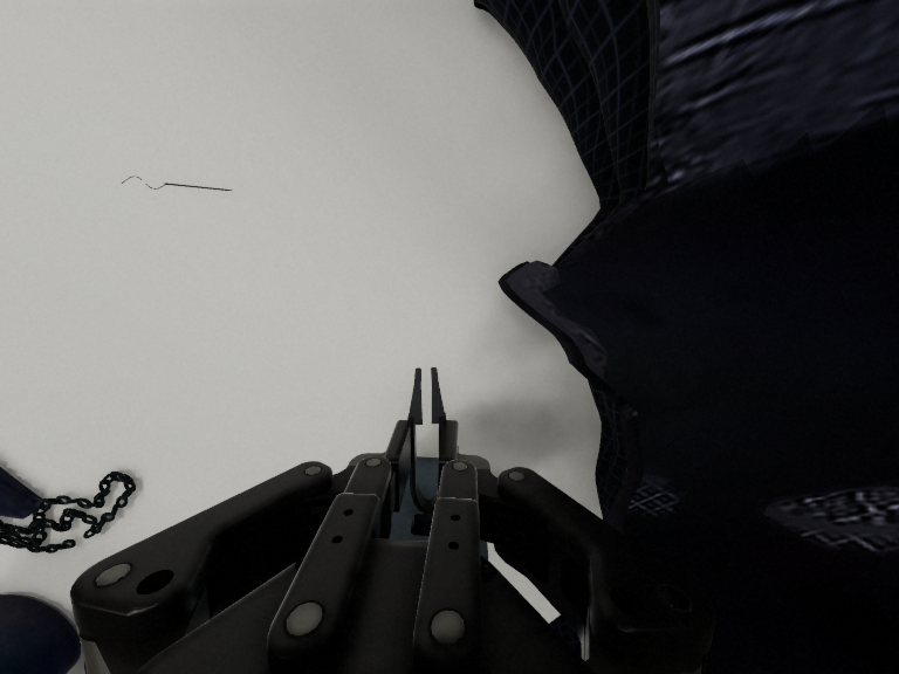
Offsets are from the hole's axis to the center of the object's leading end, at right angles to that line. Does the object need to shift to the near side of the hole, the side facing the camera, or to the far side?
near
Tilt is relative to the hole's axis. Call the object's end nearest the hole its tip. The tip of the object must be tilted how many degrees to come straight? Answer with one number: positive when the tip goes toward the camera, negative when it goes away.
+4°
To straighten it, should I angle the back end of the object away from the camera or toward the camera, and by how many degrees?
Away from the camera, 4 degrees
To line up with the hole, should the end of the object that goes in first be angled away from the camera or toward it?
toward
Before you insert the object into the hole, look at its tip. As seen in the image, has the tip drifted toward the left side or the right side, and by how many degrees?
The right side, 2 degrees
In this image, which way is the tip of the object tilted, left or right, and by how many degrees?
Right, 2 degrees
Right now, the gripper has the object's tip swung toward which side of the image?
Right
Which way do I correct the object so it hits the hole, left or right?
right
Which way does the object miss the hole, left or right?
left
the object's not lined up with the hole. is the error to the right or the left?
to the left
